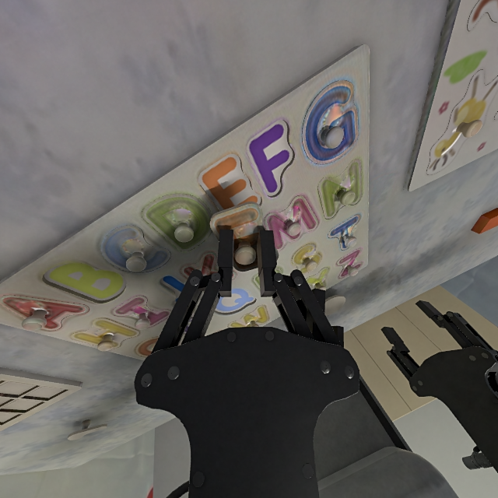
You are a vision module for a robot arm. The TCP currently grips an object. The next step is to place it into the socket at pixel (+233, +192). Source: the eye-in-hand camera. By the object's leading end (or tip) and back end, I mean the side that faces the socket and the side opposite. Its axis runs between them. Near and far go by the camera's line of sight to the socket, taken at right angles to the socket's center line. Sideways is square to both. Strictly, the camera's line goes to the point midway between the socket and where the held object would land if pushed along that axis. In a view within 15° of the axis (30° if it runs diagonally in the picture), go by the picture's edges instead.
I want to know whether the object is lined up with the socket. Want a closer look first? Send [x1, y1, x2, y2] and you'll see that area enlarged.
[120, 120, 330, 330]
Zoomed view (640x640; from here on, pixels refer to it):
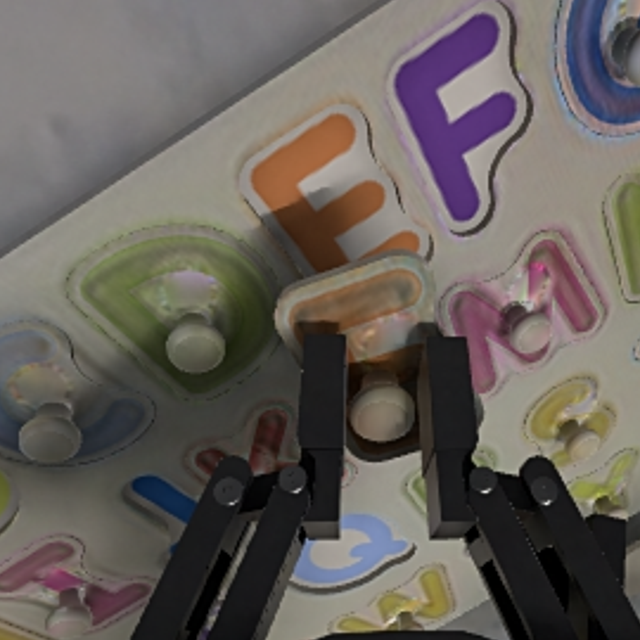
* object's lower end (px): (386, 363)
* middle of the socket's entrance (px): (345, 220)
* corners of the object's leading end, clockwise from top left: (263, 294), (420, 234), (488, 420), (359, 461)
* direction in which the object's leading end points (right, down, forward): [-0.06, -0.60, 0.80]
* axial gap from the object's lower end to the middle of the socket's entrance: 35.6 mm
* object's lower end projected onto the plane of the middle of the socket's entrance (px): (341, 280)
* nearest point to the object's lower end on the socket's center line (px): (394, 296)
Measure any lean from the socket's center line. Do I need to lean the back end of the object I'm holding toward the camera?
No.
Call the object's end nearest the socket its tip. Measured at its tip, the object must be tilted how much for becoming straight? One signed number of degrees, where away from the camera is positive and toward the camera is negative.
-9.0°
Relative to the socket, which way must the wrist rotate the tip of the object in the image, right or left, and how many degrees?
Left, 12.5 degrees
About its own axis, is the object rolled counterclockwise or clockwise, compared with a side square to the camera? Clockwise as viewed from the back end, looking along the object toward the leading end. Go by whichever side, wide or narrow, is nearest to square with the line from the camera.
counterclockwise
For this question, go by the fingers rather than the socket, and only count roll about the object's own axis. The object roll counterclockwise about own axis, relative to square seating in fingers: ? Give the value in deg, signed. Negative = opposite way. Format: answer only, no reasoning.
23.4
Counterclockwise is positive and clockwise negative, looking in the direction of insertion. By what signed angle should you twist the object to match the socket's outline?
+8.4°
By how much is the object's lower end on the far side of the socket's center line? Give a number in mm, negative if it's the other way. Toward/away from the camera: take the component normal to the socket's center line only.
13.0
